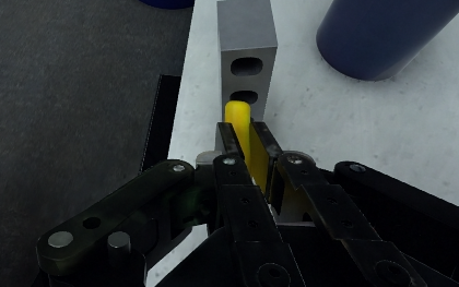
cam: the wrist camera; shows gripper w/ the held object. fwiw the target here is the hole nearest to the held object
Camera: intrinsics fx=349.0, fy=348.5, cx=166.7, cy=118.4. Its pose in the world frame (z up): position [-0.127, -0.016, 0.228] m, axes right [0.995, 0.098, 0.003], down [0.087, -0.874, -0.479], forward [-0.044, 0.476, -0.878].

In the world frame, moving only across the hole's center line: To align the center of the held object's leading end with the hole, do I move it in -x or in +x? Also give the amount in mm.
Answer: +x, 4.5 mm
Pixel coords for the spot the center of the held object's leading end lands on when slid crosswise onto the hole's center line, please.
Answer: (244, 108)
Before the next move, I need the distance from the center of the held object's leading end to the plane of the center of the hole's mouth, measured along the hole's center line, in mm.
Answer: 6.0 mm
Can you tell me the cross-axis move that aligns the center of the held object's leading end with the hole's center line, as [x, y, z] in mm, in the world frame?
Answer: [4.5, 0.4, -5.1]
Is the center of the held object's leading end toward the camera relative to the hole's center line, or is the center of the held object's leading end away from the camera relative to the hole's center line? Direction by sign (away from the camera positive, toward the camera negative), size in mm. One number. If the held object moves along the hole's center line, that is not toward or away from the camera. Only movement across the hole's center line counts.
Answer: -6.0
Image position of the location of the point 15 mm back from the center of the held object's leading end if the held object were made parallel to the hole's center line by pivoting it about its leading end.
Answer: (240, 129)
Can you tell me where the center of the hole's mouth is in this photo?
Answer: (243, 98)
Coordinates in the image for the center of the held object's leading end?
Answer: (237, 102)
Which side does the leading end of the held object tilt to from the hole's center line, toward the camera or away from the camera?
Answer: toward
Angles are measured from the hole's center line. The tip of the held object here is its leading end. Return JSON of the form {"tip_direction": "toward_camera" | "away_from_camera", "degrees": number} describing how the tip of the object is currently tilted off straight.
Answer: {"tip_direction": "toward_camera", "degrees": 11.9}
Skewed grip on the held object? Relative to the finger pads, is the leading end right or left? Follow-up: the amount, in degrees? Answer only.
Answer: right, 2.1°
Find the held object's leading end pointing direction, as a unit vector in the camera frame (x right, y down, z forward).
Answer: [0.06, -0.96, 0.27]
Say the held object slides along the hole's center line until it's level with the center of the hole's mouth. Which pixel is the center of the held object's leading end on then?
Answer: (236, 92)
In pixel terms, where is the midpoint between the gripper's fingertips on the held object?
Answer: (238, 138)
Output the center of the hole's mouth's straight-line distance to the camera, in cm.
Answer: 18.9 cm
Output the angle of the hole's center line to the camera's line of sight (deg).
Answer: 58.6°
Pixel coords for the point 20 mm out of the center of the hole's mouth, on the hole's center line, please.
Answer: (247, 132)
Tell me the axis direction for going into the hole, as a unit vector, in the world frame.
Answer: [-0.08, 1.00, 0.00]
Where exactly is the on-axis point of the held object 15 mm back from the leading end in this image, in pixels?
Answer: (237, 131)
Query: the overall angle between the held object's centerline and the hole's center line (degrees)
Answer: 13.2°
